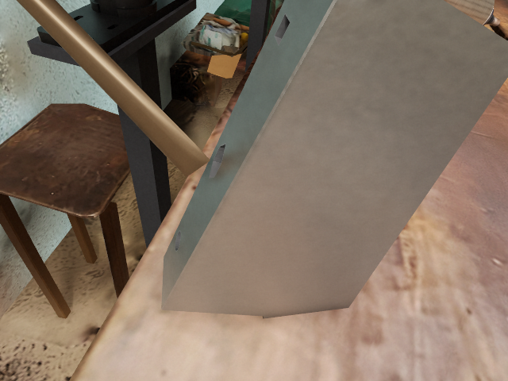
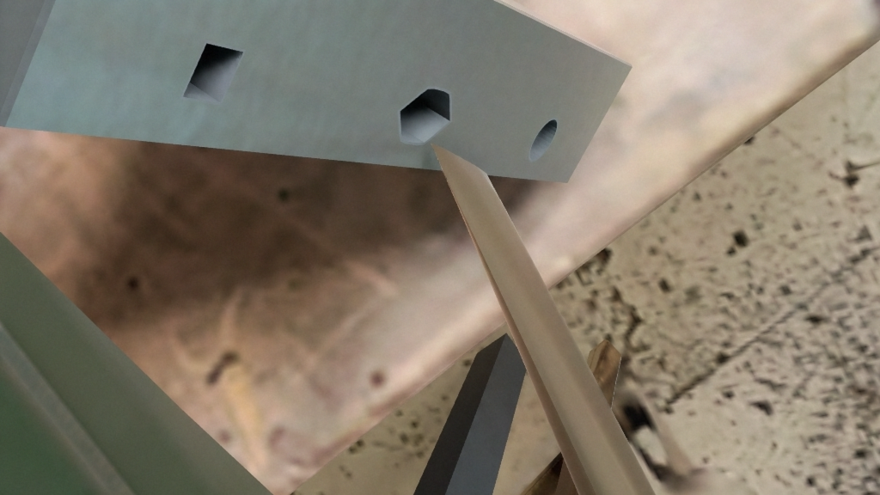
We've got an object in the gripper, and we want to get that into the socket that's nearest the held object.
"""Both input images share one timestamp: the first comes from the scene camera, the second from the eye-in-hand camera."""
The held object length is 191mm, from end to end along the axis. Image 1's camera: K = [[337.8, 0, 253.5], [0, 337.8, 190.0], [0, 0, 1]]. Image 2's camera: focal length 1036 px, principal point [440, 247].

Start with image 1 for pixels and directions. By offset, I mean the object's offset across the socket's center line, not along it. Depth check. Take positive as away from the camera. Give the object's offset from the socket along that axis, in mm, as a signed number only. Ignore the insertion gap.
+9.0
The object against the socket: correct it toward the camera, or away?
toward the camera
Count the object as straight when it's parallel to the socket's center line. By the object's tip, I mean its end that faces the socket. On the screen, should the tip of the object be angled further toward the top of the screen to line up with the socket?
Yes
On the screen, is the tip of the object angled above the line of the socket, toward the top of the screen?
No
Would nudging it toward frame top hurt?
No
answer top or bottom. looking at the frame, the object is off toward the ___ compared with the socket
bottom
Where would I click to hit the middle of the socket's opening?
[217, 161]
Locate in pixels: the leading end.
[198, 168]
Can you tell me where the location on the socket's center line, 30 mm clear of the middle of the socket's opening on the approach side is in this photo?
[127, 138]
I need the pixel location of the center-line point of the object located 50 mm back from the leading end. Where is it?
[89, 56]
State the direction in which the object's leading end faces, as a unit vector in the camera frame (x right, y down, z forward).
[0.63, 0.69, 0.36]
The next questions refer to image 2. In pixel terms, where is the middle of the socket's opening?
[426, 116]
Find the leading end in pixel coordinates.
[459, 158]
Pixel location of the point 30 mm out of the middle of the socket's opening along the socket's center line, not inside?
[598, 222]
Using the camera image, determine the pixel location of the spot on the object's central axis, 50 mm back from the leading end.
[590, 439]
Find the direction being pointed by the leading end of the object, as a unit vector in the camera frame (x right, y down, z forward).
[-0.31, -0.74, 0.60]
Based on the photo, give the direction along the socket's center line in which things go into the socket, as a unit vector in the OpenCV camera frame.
[-0.77, -0.52, 0.37]
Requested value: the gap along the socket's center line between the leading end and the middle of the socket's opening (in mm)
3.8 mm
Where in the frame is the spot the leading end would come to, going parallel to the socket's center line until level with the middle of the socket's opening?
[440, 146]
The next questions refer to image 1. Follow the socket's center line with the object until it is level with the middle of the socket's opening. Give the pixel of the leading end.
[207, 171]
